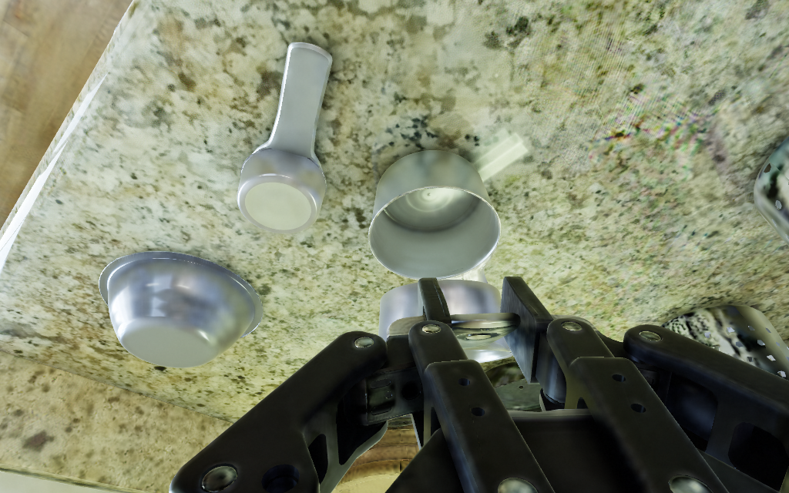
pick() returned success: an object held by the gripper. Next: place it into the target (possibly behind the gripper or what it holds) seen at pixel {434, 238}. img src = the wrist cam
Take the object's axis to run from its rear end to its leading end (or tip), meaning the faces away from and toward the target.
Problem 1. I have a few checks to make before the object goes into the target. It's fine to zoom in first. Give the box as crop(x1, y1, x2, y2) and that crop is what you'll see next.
crop(310, 60, 620, 370)
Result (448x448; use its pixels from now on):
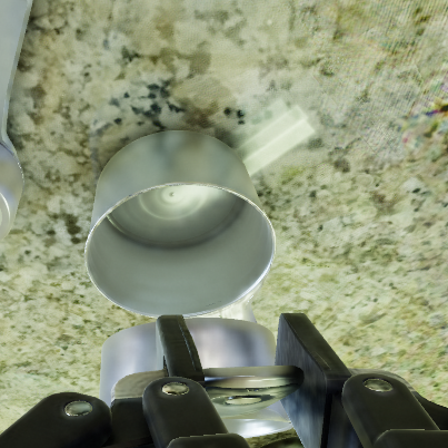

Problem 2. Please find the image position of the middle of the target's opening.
x=180, y=258

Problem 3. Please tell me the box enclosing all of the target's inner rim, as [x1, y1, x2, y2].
[88, 186, 273, 316]

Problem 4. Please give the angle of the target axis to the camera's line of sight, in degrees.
46°

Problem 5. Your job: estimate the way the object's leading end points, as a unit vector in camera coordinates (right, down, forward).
[-0.04, -0.93, 0.35]

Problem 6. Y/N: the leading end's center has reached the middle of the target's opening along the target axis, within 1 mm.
no

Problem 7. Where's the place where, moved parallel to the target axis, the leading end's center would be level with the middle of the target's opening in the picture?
x=175, y=244

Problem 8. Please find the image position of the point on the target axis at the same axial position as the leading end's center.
x=191, y=353

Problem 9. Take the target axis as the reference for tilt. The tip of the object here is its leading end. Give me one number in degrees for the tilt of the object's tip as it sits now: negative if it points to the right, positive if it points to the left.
-2°

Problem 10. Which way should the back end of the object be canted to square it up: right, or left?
It should be canted right.

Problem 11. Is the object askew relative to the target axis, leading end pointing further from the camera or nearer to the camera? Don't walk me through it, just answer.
nearer

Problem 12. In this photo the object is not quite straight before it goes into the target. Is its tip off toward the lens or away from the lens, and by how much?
Toward the lens, 23°

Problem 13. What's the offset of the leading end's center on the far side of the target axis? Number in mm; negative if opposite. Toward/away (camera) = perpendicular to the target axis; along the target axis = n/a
-9

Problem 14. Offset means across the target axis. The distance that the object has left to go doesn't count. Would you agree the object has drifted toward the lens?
Yes
